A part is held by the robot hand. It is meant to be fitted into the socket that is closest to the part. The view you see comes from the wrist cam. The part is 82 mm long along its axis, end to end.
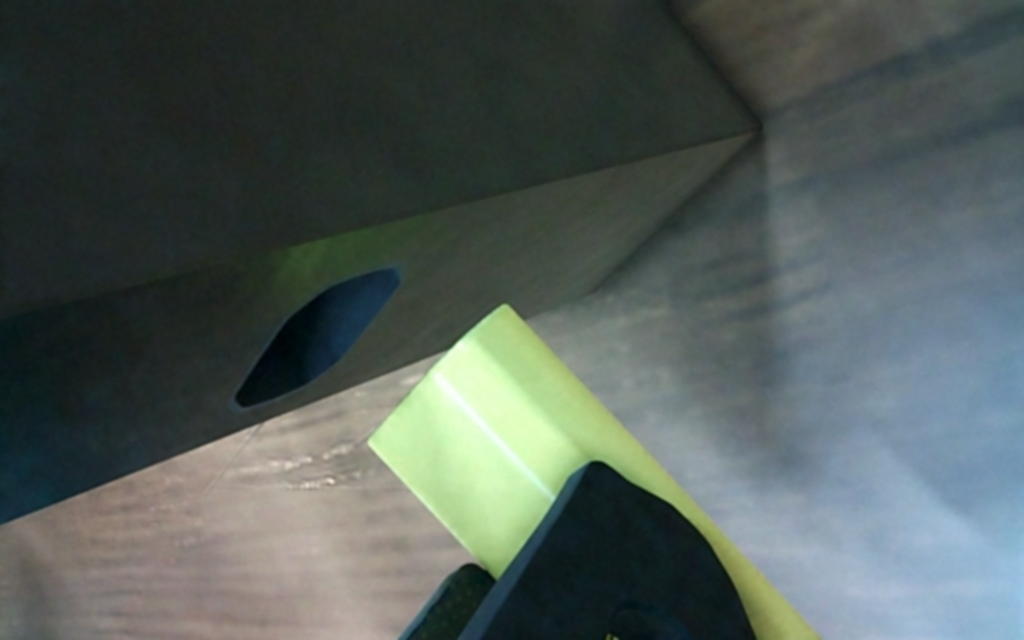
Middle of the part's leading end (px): [433, 375]
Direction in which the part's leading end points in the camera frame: [-0.69, -0.72, 0.06]
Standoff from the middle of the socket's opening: 10.8 mm
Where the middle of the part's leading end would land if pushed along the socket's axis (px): [381, 296]
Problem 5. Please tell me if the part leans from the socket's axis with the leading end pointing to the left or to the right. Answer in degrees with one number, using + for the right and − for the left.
-10.2
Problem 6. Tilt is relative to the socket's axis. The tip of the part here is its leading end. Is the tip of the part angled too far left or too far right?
Too far left
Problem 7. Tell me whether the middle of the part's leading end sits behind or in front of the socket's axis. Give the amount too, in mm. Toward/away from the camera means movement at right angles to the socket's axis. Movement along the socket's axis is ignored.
In front, 0.9 mm
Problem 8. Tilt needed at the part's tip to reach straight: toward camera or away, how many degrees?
Away, 8.0°
